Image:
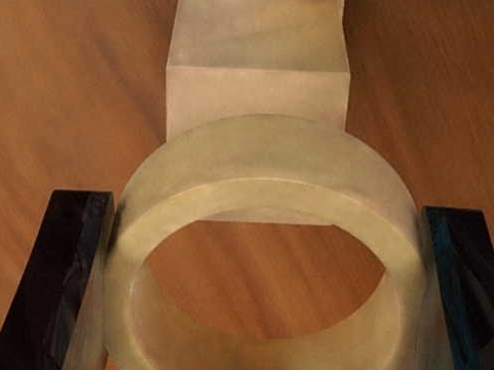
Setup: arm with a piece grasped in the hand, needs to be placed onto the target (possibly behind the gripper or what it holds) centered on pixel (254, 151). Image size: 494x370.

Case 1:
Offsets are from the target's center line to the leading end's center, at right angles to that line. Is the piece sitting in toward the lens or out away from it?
in
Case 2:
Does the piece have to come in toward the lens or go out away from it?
out
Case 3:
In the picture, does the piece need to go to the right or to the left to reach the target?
It needs to go to the left.
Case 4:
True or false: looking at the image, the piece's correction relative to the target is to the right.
False
